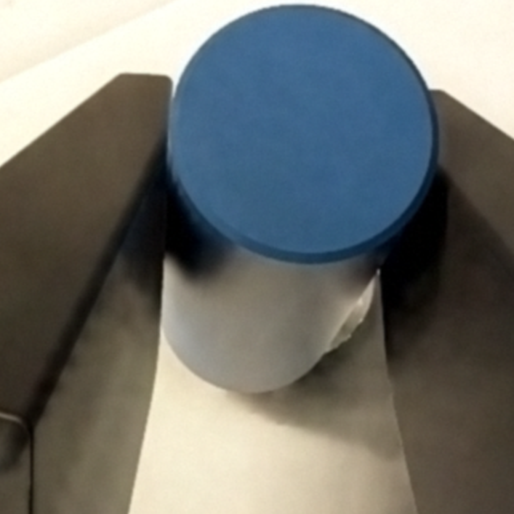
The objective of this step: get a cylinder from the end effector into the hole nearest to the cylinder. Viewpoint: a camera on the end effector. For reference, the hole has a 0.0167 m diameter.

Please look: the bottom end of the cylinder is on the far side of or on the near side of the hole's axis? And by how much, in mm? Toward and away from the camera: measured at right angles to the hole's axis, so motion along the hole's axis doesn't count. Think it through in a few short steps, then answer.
Leading end at (247, 299), hole at (284, 271)
Gap along the axis ≈ 7.5 mm
Pushed straight in, it lands at (247, 323)
Its miss has a component of 54.3 px to the near side
Scale that way ≈ 10.56 px/mm
Offset = 54.3 / 10.56 = 5.1 mm
So: Near side, 5.1 mm

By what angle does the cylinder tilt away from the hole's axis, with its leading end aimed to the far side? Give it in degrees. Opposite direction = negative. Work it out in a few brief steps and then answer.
If it were straight, the cylinder would be seen about 17° from end-on
It's seen about 12° from end-on
Its rear end leans 17 - 12 = 5° to the near side, so its leading end points to the far side
So: 5

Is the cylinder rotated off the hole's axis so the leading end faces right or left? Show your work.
Leading end at (247, 299)
30 mm back along its center line: (277, 210)
If it were straight, that would be at (247, 176)
The difference has a component of 30.9 px right
At about 14.13 px/mm, that's 30.9 / 14.13 = 2.2 mm
Its rear end leans asin(2.2 / 30) = 4° that way, so its leading end points left
So: Left
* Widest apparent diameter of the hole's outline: 179 px
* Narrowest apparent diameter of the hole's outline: 171 px
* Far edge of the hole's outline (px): (286, 186)
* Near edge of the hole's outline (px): (281, 361)
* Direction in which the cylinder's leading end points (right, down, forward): [-0.03, 0.44, 0.90]
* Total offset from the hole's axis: 6.1 mm
